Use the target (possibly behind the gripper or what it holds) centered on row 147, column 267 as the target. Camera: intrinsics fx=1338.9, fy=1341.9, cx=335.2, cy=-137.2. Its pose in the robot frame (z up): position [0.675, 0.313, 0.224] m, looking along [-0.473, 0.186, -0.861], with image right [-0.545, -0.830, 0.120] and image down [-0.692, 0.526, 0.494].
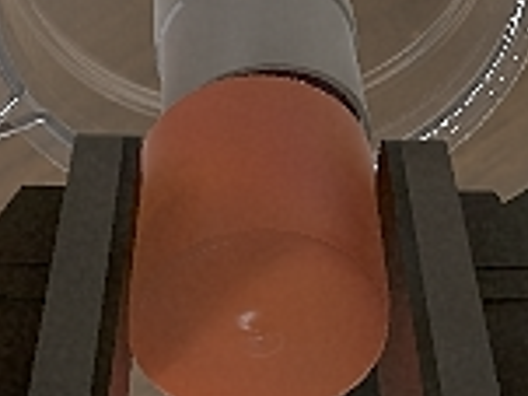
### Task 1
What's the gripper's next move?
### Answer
Swing the grasped cap's rear end 3° to the right and 4° further from the camera, pivoting on its leading end. Move the grasped cap 1.6 mm to the right. Then push it straight on.

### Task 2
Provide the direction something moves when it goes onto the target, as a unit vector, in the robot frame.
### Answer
[0.00, 0.00, -1.00]

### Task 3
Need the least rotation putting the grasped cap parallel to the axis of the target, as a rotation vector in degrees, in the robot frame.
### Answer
[1, -5, 0]

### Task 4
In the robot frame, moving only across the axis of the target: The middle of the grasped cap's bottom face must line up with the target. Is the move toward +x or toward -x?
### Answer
-x
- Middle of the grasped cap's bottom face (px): [256, 171]
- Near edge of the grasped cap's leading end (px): [246, 74]
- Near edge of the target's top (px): [259, 63]
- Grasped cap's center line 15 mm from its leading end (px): [258, 262]
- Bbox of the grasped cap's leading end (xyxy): [139, 74, 372, 260]
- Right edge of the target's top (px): [372, 134]
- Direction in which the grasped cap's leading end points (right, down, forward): [-0.06, -0.44, 0.89]
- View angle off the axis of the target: 42°
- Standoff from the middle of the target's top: 3.9 mm
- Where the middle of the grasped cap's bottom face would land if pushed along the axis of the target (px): [254, 148]
